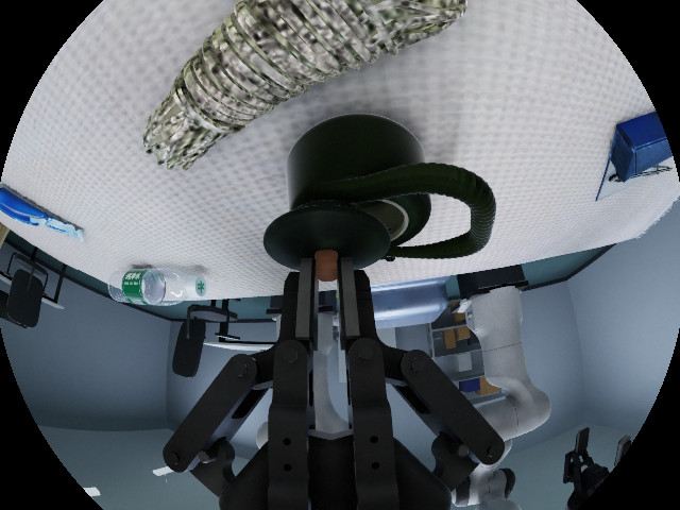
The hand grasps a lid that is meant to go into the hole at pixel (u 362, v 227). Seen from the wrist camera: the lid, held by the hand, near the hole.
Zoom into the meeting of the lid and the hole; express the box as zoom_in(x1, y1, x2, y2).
zoom_in(220, 80, 500, 360)
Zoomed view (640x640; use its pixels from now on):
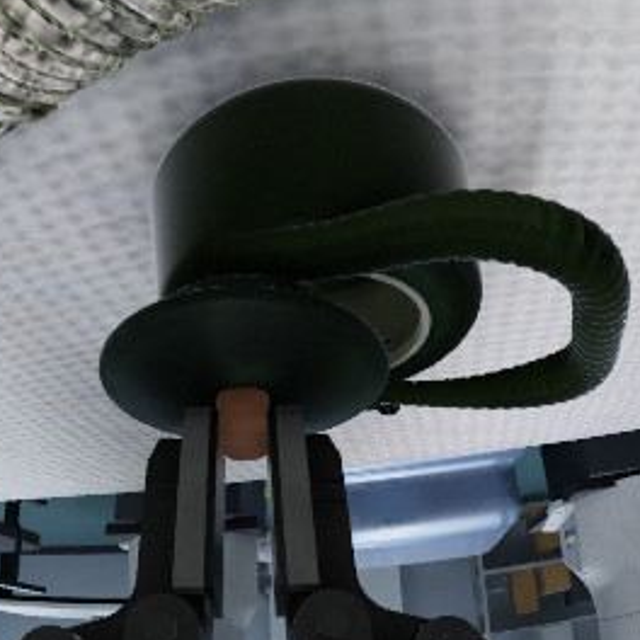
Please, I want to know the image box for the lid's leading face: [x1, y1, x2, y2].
[149, 273, 338, 381]
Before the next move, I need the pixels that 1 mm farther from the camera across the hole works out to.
2.0
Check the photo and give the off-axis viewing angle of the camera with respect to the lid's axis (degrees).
56
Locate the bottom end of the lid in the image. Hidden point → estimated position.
(243, 335)
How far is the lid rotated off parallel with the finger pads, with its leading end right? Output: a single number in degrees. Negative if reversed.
0
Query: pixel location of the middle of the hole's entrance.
(324, 337)
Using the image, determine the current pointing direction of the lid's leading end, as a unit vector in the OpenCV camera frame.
[-0.03, -0.89, 0.46]
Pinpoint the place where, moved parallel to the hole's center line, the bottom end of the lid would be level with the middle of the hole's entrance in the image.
(243, 295)
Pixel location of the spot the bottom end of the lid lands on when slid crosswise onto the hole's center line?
(327, 373)
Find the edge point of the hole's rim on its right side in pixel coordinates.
(421, 333)
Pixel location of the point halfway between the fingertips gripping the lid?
(245, 460)
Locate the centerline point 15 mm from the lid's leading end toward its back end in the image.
(244, 394)
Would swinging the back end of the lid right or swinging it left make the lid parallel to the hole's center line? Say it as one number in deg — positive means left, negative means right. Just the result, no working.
0
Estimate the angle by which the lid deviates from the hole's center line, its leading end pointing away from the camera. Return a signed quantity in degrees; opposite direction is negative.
+1
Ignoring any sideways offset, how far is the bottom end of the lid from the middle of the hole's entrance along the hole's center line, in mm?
11 mm
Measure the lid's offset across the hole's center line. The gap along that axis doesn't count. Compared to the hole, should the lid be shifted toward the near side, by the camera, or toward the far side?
Toward the far side, 20 mm.
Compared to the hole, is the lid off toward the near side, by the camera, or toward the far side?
Toward the near side, 20 mm.
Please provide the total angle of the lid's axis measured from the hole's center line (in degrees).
1
